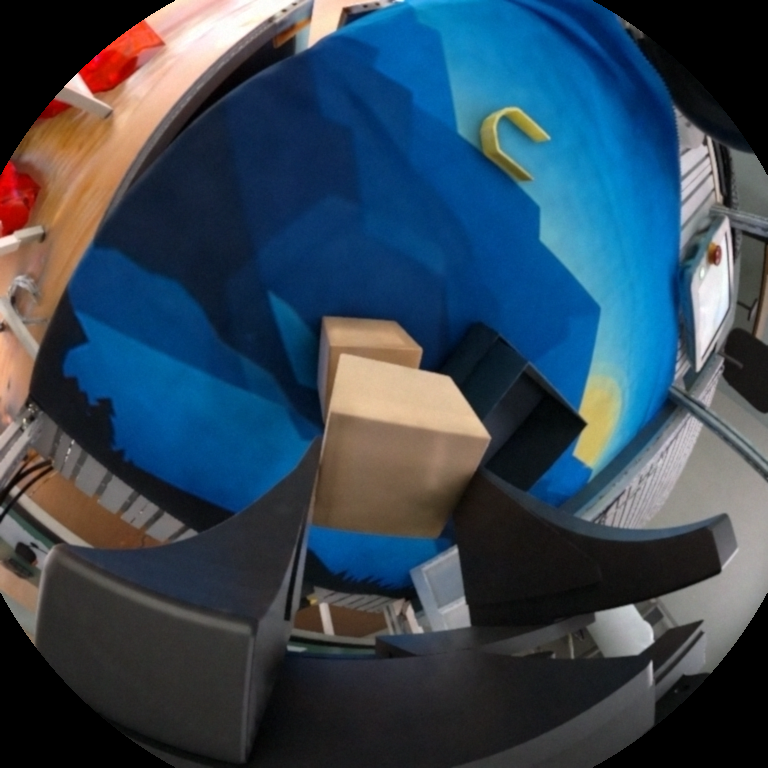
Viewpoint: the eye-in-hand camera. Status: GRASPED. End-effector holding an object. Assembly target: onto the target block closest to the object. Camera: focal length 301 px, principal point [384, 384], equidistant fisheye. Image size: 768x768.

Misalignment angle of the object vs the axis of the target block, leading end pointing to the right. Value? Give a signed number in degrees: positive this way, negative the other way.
8

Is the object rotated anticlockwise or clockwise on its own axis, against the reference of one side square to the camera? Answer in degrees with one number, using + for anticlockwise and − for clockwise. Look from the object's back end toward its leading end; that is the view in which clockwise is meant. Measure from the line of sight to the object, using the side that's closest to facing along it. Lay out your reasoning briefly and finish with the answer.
Across its leading end, its midline runs from [330, 404] to [432, 423]
Square to the camera, that would run from [330, 422] to [435, 406]
So it's rolled about 22° clockwise
Answer: -22

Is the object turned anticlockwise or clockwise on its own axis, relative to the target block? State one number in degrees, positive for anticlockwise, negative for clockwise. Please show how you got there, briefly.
Across its leading end, its midline runs from [330, 404] to [432, 423]
Matched to the target block, that would run from [329, 409] to [434, 418]
So it's rolled about 6° clockwise
Answer: -6

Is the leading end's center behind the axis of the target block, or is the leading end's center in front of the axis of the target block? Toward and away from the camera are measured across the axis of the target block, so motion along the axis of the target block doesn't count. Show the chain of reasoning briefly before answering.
Leading end at [383, 414], target block at [371, 388]
Gap along the axis ≈ 35.0 mm
Pushed straight on, it lands at [369, 383]
Its miss has a component of 5.3 px toward the viewer
Scale that way ≈ 1.29 px/mm
Offset = 5.3 / 1.29 = 4.1 mm
Answer: in front

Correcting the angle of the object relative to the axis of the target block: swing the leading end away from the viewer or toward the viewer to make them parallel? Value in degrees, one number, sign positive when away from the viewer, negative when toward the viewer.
-10
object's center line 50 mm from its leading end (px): [392, 474]
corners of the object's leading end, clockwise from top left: [340, 352], [450, 376], [417, 463], [322, 448]
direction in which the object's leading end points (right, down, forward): [-0.08, -0.40, 0.91]
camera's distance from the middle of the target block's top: 19.7 cm
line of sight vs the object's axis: 30 deg
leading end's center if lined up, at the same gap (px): [386, 419]
